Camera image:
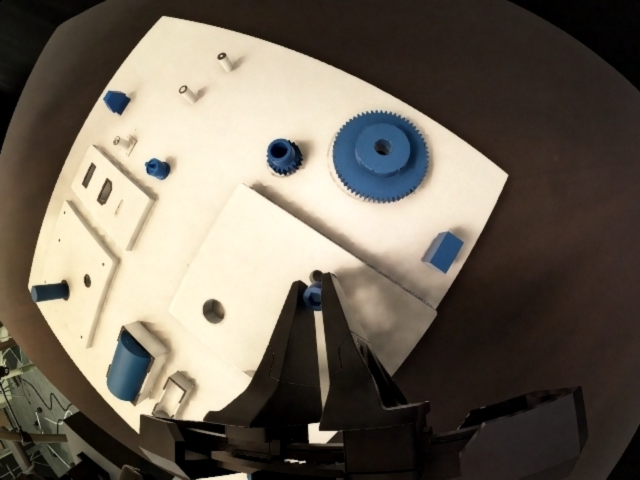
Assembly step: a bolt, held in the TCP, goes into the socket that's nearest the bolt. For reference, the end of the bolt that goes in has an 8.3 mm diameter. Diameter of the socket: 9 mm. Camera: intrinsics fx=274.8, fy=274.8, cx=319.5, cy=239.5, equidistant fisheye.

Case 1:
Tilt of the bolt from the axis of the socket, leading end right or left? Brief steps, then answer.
Leading end at (330, 279)
20 mm back along its center line: (320, 292)
If it were straight, that would be at (327, 283)
The difference has a component of 7.5 px left
At about 1.99 px/mm, that's 7.5 / 1.99 = 3.8 mm
Its rear end leans asin(3.8 / 20) = 11° that way, so its leading end points right
Final answer: right
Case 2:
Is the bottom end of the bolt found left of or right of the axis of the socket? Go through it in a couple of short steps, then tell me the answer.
Leading end at (330, 279), socket at (316, 277)
Gap along the axis ≈ 5.8 mm
Pushed straight in, it lands at (330, 278)
Its miss has a component of 13.8 px right
Scale that way ≈ 1.69 px/mm
Offset = 13.8 / 1.69 = 8.2 mm
Final answer: right
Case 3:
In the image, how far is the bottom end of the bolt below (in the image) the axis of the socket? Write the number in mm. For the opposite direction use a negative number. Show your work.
Leading end at (330, 279), socket at (316, 277)
Gap along the axis ≈ 5.8 mm
Pushed straight in, it lands at (330, 278)
Its miss has a component of 0.5 px down in the image
Scale that way ≈ 1.68 px/mm
Offset = 0.5 / 1.68 = 0.3 mm
Final answer: 0.3
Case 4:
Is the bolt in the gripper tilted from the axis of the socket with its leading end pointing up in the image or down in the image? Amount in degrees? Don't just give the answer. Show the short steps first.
Leading end at (330, 279)
20 mm back along its center line: (320, 292)
If it were straight, that would be at (327, 283)
The difference has a component of 9.7 px down in the image
At about 1.97 px/mm, that's 9.7 / 1.97 = 4.9 mm
Its rear end leans asin(4.9 / 20) = 14° that way, so its leading end points up in the image
Final answer: 14 deg up
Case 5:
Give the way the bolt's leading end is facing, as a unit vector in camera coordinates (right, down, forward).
[0.28, -0.21, 0.94]
